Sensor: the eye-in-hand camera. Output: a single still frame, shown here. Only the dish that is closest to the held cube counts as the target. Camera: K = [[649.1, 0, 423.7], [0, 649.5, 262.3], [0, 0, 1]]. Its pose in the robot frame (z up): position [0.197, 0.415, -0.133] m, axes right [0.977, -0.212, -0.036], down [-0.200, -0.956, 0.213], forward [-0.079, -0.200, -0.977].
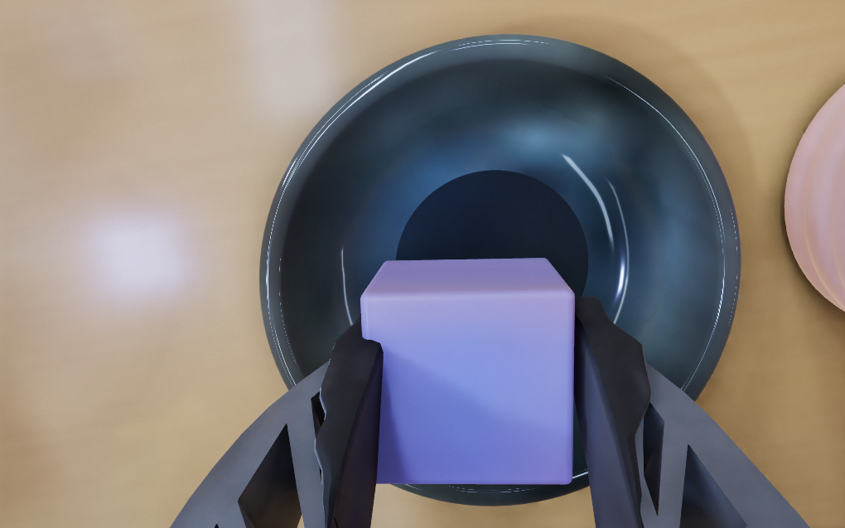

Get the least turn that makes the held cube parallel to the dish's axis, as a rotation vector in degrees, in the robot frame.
[3, 1, 0]
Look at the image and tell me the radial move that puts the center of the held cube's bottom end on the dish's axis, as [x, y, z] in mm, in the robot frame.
[7.8, 4.8, 0.0]
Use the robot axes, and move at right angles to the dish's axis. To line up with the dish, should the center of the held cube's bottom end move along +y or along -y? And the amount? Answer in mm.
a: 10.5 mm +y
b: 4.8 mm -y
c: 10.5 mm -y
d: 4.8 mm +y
d
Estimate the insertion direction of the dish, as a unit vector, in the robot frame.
[0.00, 0.00, -1.00]
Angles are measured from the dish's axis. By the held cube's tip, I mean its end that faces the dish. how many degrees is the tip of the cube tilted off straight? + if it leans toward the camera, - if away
-3°
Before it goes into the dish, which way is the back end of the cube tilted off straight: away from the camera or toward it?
The back end is tilted 3° toward the camera.
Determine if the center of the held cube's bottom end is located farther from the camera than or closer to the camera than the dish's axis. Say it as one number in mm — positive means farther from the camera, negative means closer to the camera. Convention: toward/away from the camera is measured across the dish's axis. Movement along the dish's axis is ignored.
4.9
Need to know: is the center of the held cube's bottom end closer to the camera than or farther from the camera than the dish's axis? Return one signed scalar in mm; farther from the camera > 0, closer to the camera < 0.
4.9
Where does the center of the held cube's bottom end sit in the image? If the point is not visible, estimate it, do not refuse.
[466, 335]
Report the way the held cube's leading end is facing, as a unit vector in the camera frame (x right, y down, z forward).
[0.06, -0.17, 0.98]
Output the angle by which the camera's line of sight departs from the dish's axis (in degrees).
15 degrees
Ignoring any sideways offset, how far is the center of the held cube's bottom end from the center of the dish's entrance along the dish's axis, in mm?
9.2 mm
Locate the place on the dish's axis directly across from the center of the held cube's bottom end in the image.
[503, 302]
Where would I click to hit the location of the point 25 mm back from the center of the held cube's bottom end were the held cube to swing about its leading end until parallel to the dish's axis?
[471, 391]
